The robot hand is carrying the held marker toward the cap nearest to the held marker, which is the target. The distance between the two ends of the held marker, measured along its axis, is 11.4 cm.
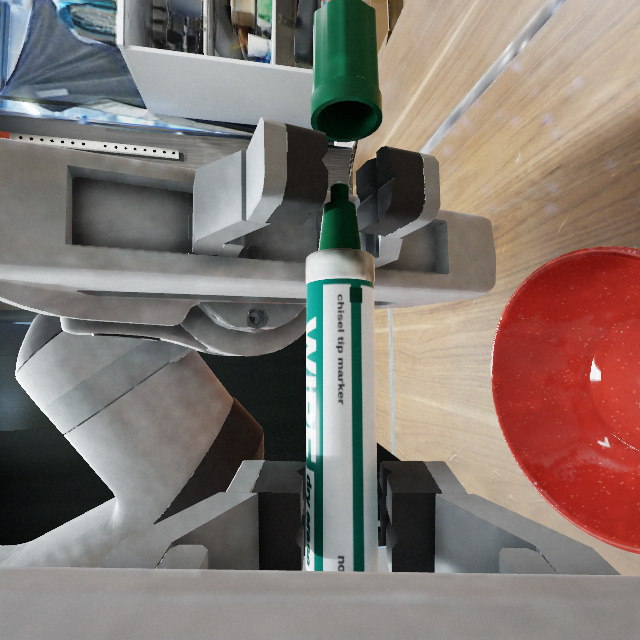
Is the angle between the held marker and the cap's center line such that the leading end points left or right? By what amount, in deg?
1° right

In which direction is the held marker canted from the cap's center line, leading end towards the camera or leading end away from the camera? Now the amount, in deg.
1° away

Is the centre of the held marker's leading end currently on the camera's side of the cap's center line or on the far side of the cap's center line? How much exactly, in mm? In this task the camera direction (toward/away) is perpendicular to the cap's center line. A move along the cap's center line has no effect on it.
3.2 mm to the far side

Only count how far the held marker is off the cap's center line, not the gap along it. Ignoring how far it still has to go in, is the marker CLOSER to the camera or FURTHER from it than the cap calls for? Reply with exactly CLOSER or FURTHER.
FURTHER

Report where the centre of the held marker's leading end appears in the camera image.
(339, 180)

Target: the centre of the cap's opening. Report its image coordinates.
(346, 121)

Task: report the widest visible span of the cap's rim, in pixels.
61

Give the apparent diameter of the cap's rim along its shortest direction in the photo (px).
38

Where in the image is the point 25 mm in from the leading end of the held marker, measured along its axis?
(340, 277)

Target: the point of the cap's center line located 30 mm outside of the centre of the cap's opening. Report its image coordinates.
(349, 239)

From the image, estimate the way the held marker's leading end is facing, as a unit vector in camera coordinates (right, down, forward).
[0.00, -0.99, 0.10]

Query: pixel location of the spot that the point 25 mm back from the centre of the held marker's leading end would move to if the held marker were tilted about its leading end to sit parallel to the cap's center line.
(341, 277)

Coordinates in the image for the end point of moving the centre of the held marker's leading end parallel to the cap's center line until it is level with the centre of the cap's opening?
(338, 129)

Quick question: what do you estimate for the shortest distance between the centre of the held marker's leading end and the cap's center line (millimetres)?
3.8
